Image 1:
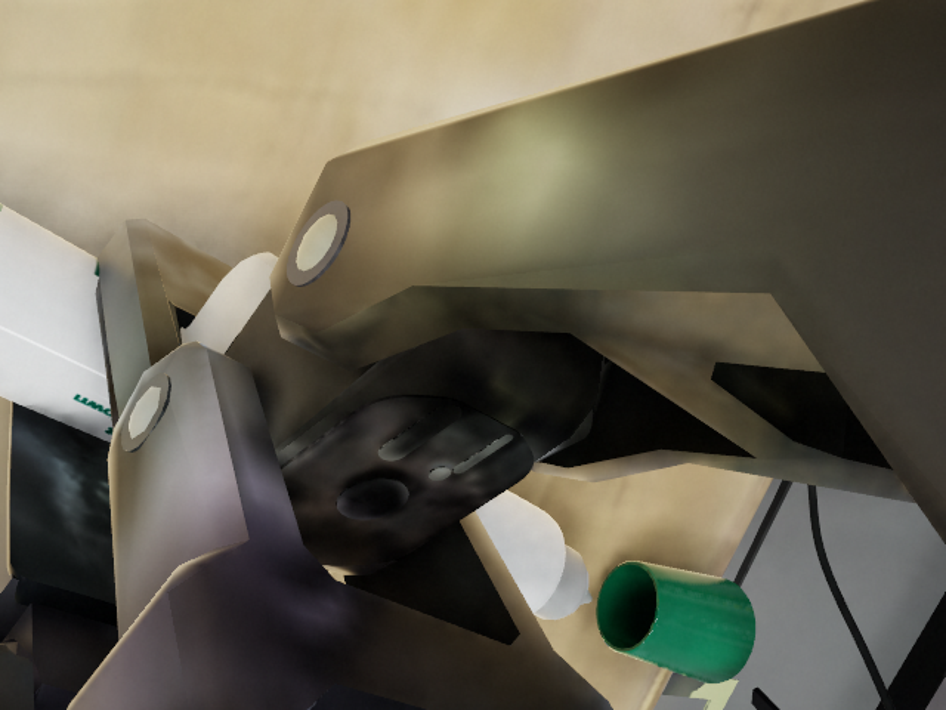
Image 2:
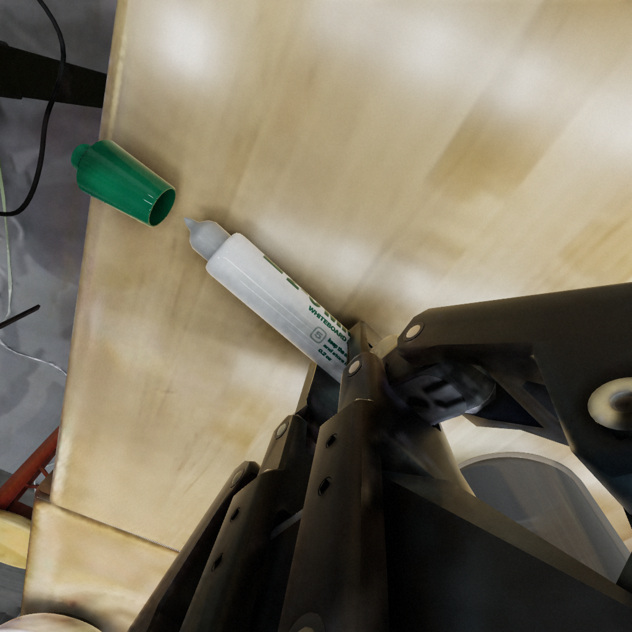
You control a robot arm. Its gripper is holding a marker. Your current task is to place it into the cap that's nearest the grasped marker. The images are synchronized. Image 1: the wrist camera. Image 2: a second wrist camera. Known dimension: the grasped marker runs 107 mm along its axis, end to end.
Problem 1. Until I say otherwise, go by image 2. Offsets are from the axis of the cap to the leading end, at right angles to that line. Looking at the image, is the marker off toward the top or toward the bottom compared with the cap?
It's off toward the top of the image.
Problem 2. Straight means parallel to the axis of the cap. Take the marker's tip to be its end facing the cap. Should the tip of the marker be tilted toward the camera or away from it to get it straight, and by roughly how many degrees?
Away from the camera, 3°
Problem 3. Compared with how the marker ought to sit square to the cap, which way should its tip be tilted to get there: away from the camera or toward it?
Away from the camera
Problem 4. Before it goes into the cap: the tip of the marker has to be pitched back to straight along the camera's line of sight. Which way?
Away from the lens
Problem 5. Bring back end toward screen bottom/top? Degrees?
Toward screen top, 9°
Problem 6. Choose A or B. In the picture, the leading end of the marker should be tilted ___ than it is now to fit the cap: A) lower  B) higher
A
